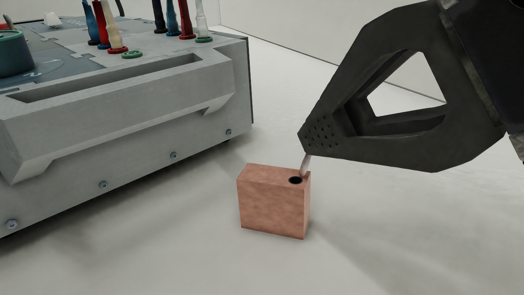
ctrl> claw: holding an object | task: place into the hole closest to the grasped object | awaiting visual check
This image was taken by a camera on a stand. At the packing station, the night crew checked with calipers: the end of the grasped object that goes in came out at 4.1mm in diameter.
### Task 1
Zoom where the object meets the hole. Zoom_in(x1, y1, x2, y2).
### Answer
zoom_in(240, 120, 340, 220)
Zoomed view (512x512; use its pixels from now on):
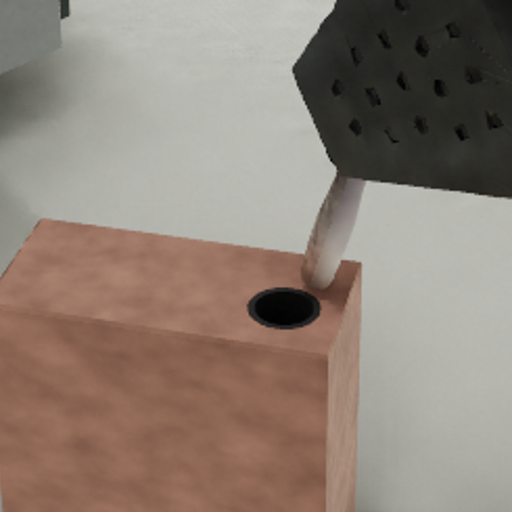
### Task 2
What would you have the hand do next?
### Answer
Tilt the object's rear end 14° left, pivoting on its leading end. Move the object 3.1 mm left and 3.5 mm to the near side. Then push it straight in.
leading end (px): [314, 283]
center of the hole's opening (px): [284, 308]
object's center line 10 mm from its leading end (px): [337, 205]
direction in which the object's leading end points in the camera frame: [-0.19, 0.84, 0.50]
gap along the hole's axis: 0.8 mm
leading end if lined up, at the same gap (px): [284, 302]
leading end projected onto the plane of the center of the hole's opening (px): [313, 289]
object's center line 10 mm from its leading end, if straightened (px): [314, 202]
